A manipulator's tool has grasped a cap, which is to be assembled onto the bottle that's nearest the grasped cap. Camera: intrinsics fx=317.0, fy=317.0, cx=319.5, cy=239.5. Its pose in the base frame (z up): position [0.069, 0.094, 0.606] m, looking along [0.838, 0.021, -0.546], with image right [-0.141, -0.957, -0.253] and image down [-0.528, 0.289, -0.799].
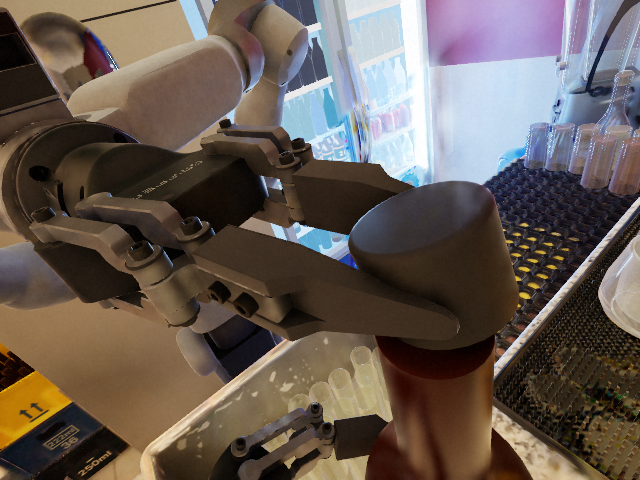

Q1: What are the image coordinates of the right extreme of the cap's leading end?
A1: (517, 285)
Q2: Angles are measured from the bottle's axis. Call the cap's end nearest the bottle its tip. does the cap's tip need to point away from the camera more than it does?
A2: yes
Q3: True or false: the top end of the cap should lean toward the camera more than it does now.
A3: True
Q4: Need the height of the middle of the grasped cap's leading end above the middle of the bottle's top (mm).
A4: 5 mm
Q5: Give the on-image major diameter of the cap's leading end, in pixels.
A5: 137 px
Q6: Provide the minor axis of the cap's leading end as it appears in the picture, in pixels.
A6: 88 px
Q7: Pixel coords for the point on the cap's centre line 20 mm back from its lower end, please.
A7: (418, 229)
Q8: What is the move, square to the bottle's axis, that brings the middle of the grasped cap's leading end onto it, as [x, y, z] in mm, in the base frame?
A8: [-1.9, 4.7, 0.0]
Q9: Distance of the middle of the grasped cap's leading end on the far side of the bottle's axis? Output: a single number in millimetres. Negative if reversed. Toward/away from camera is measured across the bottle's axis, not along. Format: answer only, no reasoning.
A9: 4
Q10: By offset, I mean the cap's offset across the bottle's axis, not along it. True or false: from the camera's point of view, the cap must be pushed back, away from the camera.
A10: False
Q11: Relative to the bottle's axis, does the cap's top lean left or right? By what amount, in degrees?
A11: left, 13°
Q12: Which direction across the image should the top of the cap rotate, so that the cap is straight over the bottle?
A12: Right
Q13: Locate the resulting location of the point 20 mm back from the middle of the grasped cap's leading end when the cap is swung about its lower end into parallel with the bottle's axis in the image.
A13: (441, 230)
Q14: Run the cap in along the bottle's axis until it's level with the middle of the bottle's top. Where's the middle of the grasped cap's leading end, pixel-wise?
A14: (445, 313)
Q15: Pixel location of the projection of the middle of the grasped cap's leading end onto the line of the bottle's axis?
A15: (429, 309)
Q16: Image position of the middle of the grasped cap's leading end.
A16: (444, 298)
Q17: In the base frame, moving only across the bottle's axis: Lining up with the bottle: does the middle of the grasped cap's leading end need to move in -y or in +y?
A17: +y
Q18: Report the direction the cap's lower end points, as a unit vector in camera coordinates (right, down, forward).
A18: [0.44, 0.81, 0.38]
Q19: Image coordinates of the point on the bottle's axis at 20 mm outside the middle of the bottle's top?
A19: (424, 262)
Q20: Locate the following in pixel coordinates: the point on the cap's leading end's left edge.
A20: (383, 308)
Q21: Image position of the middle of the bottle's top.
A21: (430, 324)
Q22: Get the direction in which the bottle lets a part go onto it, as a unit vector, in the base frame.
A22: [0.00, 0.00, -1.00]
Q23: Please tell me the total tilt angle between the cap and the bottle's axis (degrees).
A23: 14°
